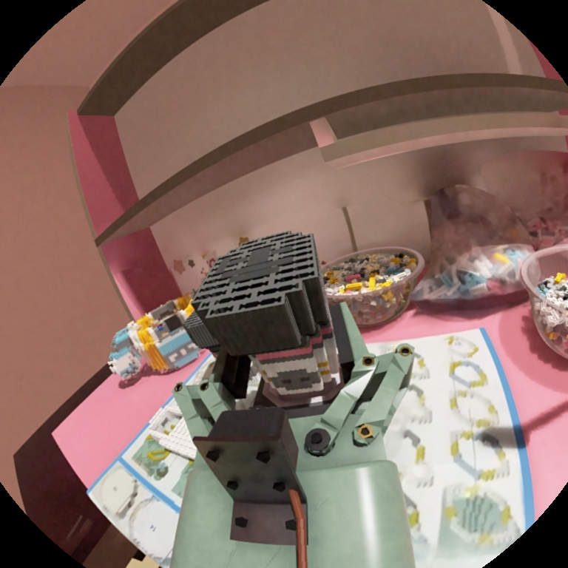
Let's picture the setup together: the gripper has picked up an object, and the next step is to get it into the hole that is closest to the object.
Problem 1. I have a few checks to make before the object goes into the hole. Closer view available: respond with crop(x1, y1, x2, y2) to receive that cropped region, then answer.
crop(170, 240, 440, 510)
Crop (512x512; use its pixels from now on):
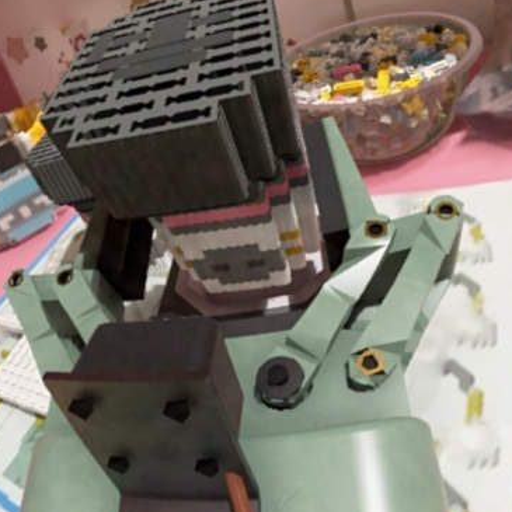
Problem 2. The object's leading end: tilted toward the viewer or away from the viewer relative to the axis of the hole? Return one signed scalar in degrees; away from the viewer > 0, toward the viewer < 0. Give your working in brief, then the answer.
If it were straight, the object would be seen about 52° from end-on
It's seen about 39° from end-on
Its back end leans 52 - 39 = 13° toward the viewer, so its leading end points away from the viewer
So: 13
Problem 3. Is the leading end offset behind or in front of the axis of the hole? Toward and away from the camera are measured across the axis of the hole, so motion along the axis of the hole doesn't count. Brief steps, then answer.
Leading end at (250, 239), hole at (258, 252)
Gap along the axis ≈ 12.3 mm
Pushed straight in, it lands at (258, 258)
Its miss has a component of 5.6 px toward the viewer
Scale that way ≈ 1.42 px/mm
Offset = 5.6 / 1.42 = 3.9 mm
So: In front
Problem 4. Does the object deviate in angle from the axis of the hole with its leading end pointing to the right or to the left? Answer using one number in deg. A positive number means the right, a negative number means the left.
0
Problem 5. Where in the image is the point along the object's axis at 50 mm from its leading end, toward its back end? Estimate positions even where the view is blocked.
(218, 158)
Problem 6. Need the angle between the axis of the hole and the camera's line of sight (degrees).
50 deg
